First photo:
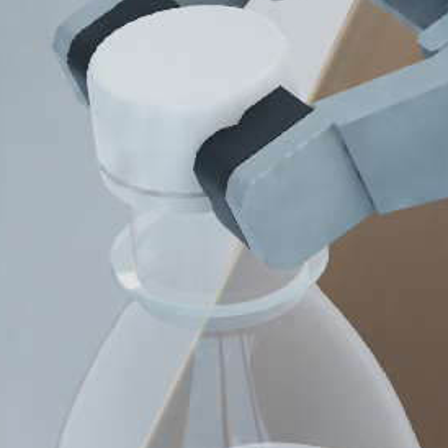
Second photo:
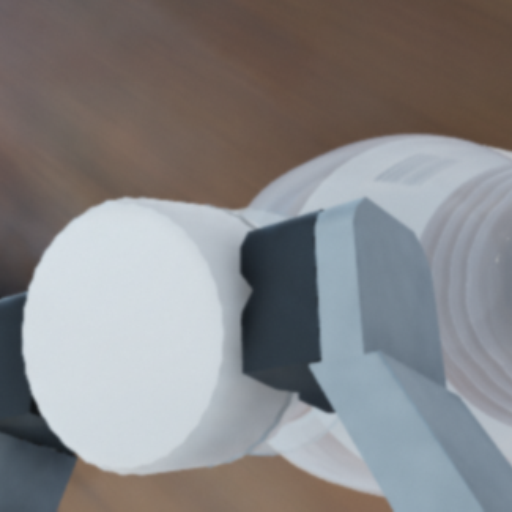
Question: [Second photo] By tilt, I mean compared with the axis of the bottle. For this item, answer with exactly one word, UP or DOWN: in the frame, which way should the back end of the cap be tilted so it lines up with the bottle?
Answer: DOWN

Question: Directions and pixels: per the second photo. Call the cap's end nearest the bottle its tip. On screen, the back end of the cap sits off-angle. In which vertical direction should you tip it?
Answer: Down

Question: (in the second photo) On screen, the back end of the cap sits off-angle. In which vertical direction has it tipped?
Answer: Up

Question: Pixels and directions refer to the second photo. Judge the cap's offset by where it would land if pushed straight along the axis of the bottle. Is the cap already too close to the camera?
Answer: Yes

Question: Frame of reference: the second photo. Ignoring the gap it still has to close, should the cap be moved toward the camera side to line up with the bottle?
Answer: No

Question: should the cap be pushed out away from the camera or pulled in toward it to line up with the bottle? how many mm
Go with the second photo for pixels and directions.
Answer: pushed out away from the camera, 2 mm
